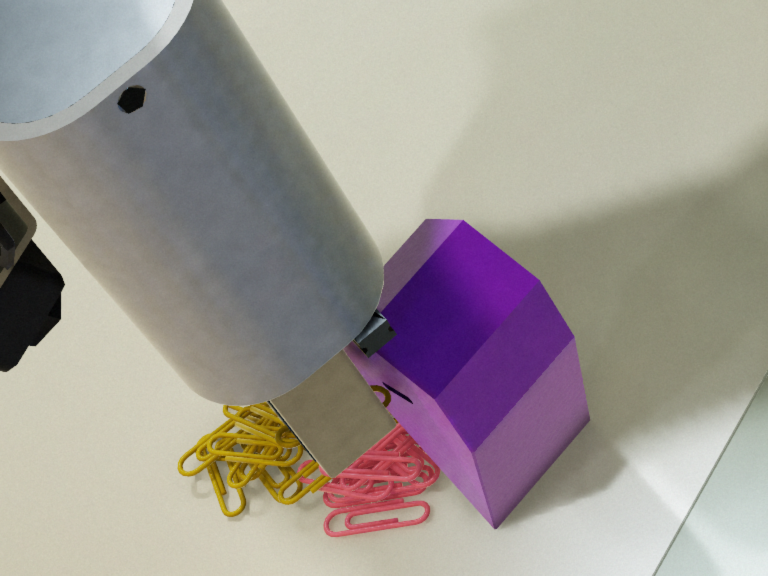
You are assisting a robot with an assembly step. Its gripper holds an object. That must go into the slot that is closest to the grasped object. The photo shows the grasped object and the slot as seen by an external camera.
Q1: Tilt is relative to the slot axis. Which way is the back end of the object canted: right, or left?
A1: It's canted left.
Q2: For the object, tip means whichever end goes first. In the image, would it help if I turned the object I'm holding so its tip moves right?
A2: No
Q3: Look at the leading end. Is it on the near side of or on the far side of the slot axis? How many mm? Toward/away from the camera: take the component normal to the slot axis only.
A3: 1.0 mm to the near side
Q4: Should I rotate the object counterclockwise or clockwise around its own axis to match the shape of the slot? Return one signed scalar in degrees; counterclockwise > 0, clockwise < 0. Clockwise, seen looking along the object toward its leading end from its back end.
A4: 5
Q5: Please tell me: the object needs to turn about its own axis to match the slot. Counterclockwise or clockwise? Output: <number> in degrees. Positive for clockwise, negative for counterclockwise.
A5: -5
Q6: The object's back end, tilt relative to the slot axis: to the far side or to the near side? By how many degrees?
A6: 8° to the near side
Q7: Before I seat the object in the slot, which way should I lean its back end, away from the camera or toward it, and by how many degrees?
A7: Away from the camera, by 8 degrees.
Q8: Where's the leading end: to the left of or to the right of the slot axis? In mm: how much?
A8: 1.8 mm left
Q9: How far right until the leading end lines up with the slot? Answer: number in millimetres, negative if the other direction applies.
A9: 1.8
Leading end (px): [388, 391]
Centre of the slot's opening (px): [397, 392]
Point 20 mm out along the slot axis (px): [341, 456]
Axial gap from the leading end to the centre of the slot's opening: 1.3 mm
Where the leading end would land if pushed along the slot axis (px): [392, 387]
